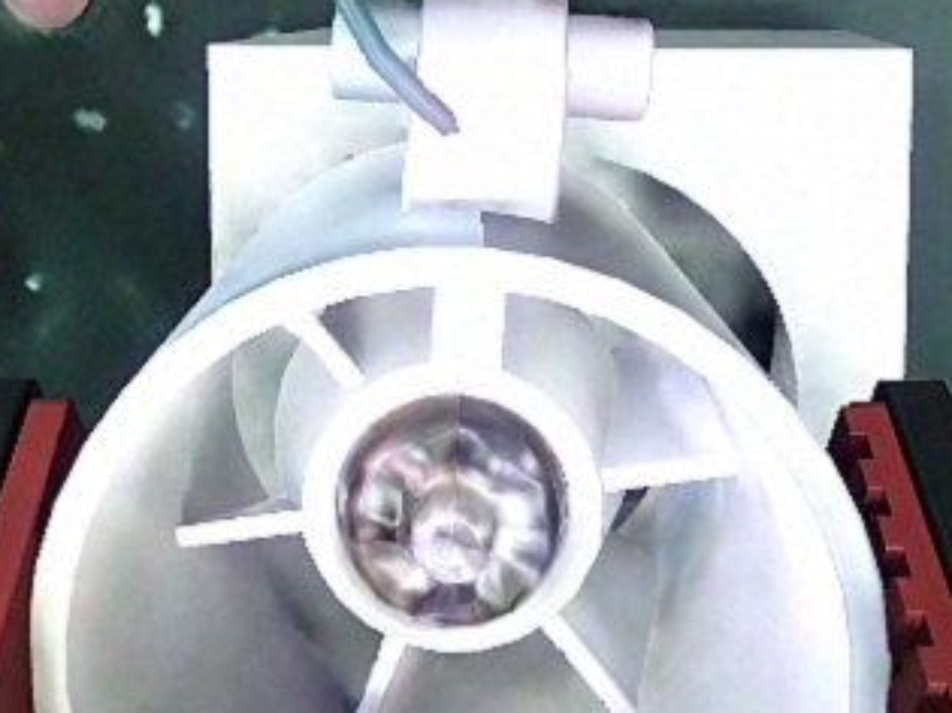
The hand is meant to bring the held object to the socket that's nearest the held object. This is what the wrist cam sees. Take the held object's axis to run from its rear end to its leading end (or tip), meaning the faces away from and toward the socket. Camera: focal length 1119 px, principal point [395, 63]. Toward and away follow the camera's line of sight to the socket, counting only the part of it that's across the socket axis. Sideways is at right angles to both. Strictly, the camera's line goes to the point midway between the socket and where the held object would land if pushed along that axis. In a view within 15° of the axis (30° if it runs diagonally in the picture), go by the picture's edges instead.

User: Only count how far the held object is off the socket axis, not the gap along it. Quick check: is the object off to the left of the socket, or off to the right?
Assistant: It's off to the left.

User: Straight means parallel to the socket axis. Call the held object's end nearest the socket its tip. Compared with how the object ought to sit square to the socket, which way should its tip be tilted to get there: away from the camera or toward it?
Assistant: Toward it

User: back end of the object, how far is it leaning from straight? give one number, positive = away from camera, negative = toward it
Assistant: -3.9°

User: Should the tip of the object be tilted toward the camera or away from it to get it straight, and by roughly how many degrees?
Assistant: Toward the camera, 3.9°

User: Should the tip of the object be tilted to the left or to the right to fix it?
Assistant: The tip should be tilted to the right.

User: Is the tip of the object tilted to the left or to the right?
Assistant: The tip is tilted to the left.

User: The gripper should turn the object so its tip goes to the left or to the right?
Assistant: So the tip goes to the right.
